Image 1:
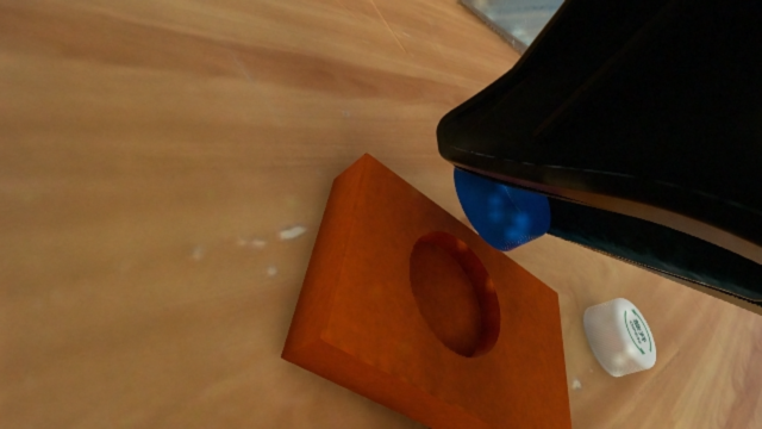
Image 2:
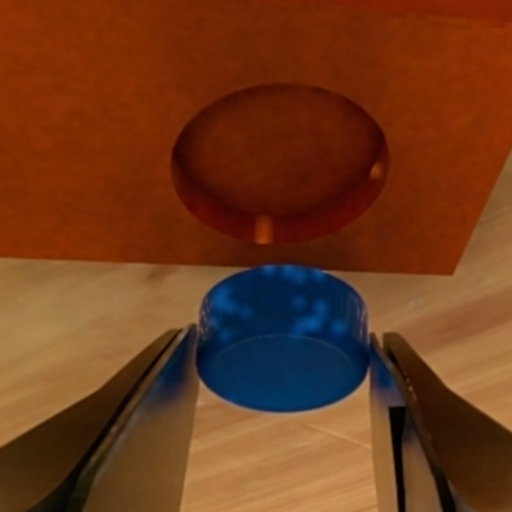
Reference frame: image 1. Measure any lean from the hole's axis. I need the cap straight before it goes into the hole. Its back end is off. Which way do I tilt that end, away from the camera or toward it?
Toward the camera.
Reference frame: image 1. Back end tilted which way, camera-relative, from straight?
Away from the camera.
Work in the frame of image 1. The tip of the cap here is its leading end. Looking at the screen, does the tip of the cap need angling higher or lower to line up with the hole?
Lower
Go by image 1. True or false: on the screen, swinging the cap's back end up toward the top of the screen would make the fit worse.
False
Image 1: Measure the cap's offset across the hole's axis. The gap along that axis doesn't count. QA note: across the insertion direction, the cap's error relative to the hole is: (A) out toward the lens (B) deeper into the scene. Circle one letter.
B
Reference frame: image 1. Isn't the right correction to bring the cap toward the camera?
Yes
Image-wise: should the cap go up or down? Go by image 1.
Down
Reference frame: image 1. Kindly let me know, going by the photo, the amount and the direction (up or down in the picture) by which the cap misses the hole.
Up, 18.2 mm
